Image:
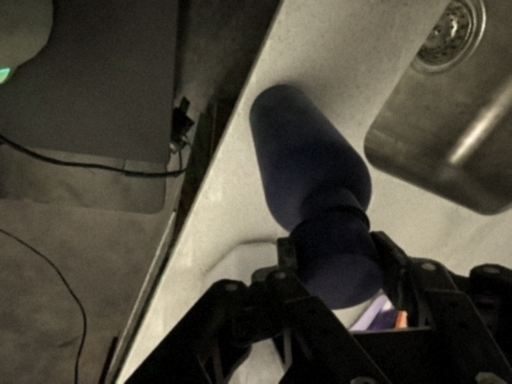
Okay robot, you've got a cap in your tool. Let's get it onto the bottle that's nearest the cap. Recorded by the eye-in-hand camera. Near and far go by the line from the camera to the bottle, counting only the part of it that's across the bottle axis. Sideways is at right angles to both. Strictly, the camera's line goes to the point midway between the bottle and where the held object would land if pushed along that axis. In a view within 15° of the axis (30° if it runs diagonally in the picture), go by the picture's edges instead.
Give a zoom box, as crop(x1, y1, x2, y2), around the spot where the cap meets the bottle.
crop(230, 170, 390, 330)
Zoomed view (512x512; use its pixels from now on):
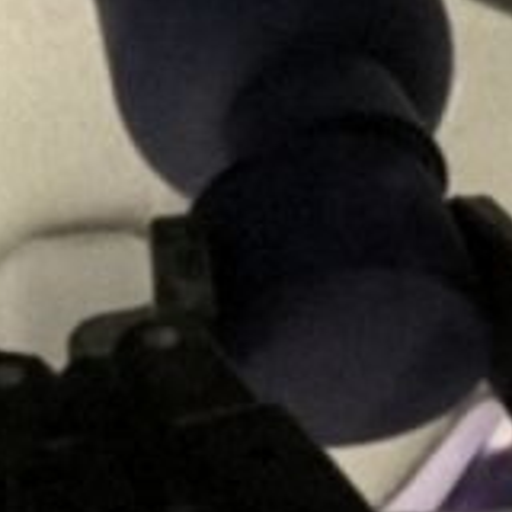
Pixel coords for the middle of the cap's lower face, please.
[312, 228]
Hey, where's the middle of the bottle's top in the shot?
[345, 199]
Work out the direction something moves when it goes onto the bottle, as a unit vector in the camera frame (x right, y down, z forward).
[-0.08, -0.50, 0.86]
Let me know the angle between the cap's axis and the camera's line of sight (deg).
48
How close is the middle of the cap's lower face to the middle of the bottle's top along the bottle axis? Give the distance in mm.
12 mm
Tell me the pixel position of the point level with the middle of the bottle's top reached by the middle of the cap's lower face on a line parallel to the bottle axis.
[293, 185]
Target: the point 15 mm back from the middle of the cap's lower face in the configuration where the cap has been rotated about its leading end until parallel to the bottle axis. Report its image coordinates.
[339, 290]
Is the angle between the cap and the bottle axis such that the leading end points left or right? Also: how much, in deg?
7° right
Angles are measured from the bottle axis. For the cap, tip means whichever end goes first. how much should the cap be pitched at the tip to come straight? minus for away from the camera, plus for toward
-5°
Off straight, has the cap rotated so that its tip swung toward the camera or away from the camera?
Toward the camera
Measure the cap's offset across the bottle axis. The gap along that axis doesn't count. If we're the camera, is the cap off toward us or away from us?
toward us
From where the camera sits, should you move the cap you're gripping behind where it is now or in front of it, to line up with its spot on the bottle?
Behind
